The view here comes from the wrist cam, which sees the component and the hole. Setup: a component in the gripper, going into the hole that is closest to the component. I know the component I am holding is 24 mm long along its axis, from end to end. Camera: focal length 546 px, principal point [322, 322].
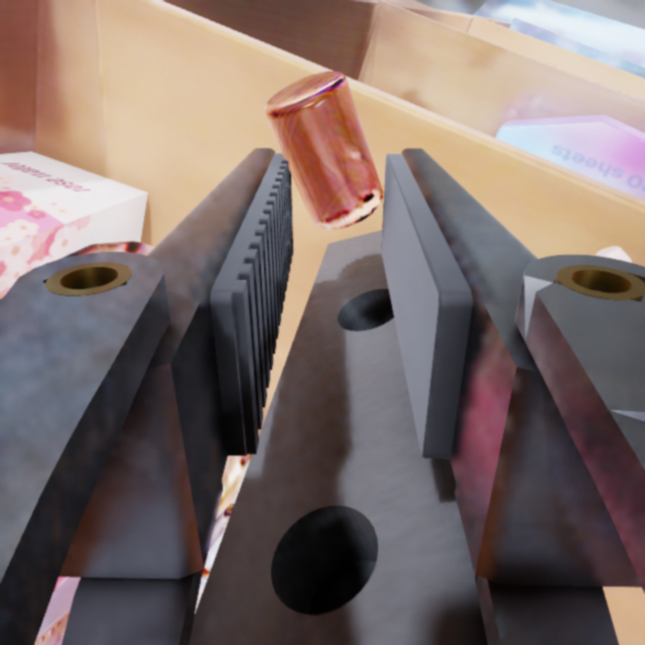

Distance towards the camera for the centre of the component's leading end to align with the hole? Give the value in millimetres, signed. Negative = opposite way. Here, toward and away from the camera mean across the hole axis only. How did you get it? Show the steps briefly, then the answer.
Leading end at [347, 208], hole at [370, 309]
Gap along the axis ≈ 26.0 mm
Pushed straight in, it lands at [385, 312]
Its miss has a component of 8.0 px towards the camera
Scale that way ≈ 2.27 px/mm
Offset = 8.0 / 2.27 = 3.5 mm
=> -3.5
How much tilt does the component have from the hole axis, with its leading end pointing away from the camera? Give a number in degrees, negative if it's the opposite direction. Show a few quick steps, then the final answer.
If it were straight, the component would be seen about 70° from end-on
It's seen about 62° from end-on
Its back end leans 70 - 62 = 8° towards the camera, so its leading end points away from the camera
=> 8
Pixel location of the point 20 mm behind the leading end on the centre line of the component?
[312, 114]
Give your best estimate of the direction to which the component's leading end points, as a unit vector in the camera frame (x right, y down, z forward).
[0.35, 0.71, 0.61]
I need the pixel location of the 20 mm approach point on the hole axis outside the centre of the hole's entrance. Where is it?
[341, 233]
